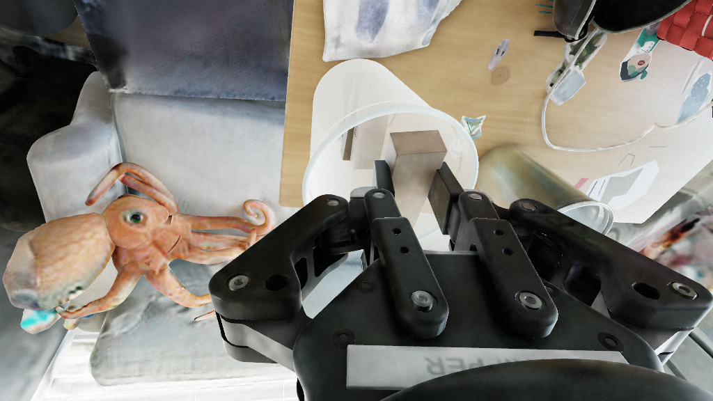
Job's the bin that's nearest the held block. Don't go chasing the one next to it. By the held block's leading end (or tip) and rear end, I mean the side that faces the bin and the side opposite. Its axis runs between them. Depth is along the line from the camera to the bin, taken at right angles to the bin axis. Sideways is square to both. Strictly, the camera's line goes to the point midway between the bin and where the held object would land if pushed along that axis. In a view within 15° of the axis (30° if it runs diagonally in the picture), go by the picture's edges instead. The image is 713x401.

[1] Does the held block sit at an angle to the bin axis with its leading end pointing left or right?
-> Right
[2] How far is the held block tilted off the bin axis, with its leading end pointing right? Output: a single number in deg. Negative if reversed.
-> 6
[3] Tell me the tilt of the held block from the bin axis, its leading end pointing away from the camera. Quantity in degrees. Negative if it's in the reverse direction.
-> -13
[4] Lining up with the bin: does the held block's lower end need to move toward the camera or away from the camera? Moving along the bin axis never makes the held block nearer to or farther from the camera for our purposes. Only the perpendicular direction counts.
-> Away
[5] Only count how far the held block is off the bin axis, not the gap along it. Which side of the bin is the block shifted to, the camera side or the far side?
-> The camera side, 18 mm.
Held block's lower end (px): [400, 179]
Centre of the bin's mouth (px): [392, 192]
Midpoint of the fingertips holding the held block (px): [406, 177]
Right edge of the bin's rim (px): [474, 157]
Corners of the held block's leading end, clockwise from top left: [389, 131], [438, 129], [407, 212], [372, 216]
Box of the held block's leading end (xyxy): [372, 129, 438, 216]
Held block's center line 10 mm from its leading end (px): [404, 193]
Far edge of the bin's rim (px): [414, 240]
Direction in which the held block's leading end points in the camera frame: [-0.16, -0.81, 0.56]
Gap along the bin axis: 12 mm
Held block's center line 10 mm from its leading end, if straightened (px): [405, 190]
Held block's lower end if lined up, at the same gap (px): [397, 204]
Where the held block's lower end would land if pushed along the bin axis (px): [394, 167]
